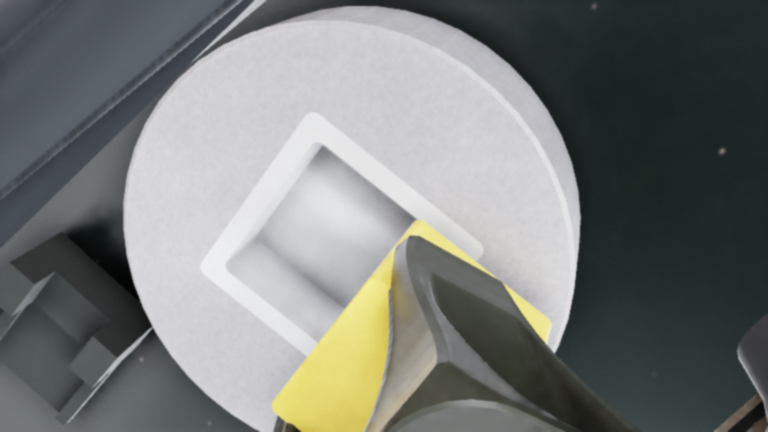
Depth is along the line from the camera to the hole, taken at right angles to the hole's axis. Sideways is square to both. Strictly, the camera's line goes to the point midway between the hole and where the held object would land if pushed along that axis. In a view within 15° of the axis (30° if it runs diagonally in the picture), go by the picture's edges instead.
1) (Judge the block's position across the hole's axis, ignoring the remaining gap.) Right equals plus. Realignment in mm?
-25 mm
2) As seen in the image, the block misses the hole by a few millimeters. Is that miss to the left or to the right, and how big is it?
To the right, 25 mm
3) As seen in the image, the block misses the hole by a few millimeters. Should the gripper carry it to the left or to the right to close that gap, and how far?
To the left, 25 mm
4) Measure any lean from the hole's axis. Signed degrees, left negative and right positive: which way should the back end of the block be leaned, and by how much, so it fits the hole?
+2°
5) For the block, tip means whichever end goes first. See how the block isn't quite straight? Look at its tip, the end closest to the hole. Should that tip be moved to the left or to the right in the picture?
Left
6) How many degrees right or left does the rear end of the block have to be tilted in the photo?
2° right.
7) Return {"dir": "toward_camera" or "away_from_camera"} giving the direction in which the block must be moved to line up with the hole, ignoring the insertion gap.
{"dir": "toward_camera"}
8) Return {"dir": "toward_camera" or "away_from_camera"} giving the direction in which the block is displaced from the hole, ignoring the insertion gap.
{"dir": "away_from_camera"}
